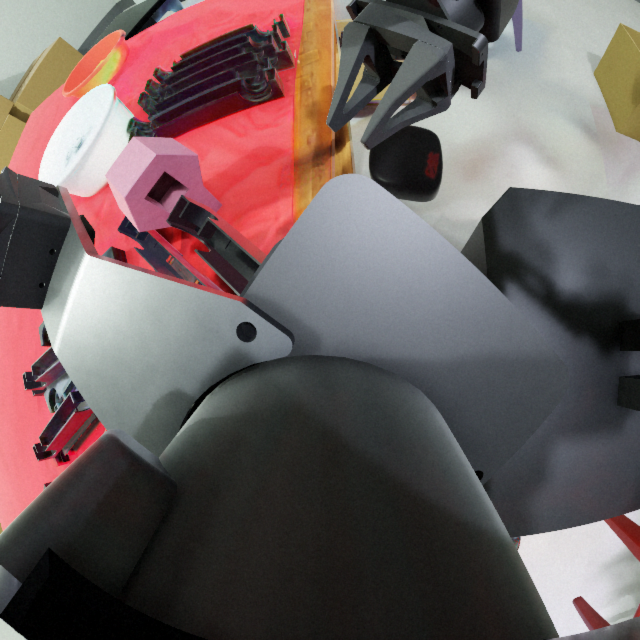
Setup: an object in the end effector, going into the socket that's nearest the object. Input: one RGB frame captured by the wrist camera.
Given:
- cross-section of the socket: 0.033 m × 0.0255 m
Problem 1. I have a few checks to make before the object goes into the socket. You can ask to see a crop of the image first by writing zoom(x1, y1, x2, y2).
zoom(110, 130, 300, 320)
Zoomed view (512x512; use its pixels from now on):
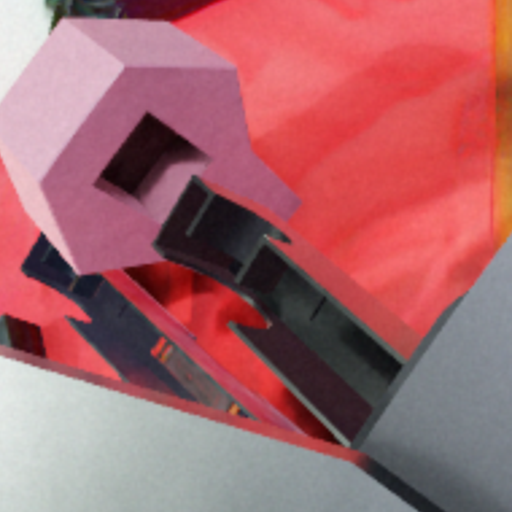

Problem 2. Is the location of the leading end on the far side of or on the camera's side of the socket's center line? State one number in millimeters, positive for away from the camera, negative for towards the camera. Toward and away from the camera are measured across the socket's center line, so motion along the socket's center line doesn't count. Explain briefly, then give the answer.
Leading end at (210, 225), socket at (155, 171)
Gap along the axis ≈ 35.8 mm
Pushed straight in, it lands at (148, 169)
Its miss has a component of 5.9 px towards the camera
Scale that way ≈ 2.48 px/mm
Offset = 5.9 / 2.48 = 2.4 mm
Answer: -2.4

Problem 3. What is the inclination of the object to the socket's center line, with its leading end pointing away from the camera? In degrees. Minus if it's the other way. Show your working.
Leading end at (210, 225)
50 mm back along its center line: (313, 320)
If it were straight, that would be at (322, 326)
The difference has a component of 10.0 px towards the camera
At about 2.4 px/mm, that's 10.0 / 2.4 = 4.2 mm
Its back end leans asin(4.2 / 50) = 5° that way, so its leading end points away from the camera
Answer: 5

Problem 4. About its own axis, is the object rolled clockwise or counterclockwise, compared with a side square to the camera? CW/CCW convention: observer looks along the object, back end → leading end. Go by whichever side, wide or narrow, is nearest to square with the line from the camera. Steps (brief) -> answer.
Across its leading end, its midline runs from (190, 259) to (231, 191)
Square to the camera, that would run from (183, 255) to (238, 195)
So it's rolled about 15° counterclockwise
Answer: Counterclockwise

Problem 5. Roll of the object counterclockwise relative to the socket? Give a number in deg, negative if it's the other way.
8
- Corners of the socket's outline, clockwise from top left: (147, 111), (213, 159), (163, 225), (91, 185)
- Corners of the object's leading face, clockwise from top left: (193, 173), (267, 207), (227, 272), (150, 245)
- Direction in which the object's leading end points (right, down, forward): [-0.71, -0.63, 0.32]
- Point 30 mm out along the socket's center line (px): (206, 217)
